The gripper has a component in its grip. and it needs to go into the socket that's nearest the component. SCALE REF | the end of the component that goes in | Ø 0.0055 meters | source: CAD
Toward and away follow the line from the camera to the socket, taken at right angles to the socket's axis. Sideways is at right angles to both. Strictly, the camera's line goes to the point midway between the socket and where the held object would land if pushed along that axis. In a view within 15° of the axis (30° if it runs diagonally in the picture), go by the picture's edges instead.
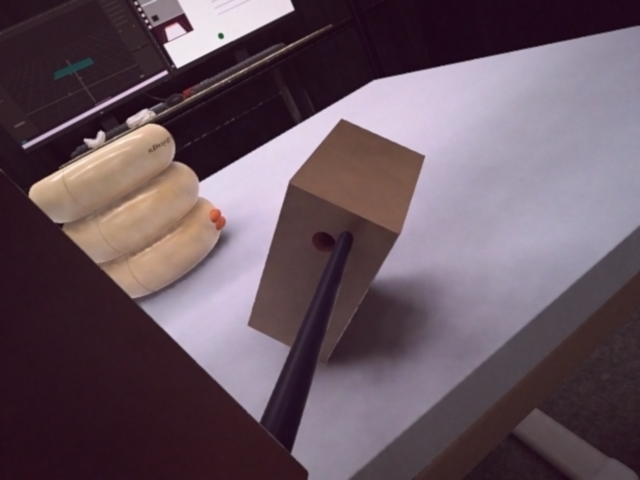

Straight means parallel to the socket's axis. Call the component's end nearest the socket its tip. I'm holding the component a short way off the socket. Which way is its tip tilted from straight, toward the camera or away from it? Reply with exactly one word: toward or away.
away
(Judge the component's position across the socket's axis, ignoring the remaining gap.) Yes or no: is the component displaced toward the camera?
Yes
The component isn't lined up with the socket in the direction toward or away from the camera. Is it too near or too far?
Too near
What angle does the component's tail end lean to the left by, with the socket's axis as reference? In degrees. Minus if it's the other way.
-3.9
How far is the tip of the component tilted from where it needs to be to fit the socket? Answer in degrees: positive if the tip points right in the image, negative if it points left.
-3.9°
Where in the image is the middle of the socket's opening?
(323, 242)
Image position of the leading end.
(347, 234)
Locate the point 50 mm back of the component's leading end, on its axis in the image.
(292, 390)
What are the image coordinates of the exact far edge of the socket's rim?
(319, 250)
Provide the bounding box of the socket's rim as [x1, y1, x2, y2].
[311, 231, 335, 252]
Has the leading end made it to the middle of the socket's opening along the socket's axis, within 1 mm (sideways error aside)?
yes
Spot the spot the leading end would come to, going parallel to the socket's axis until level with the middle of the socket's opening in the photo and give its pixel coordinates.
(348, 232)
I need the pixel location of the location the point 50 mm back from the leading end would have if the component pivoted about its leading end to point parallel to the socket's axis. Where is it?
(271, 387)
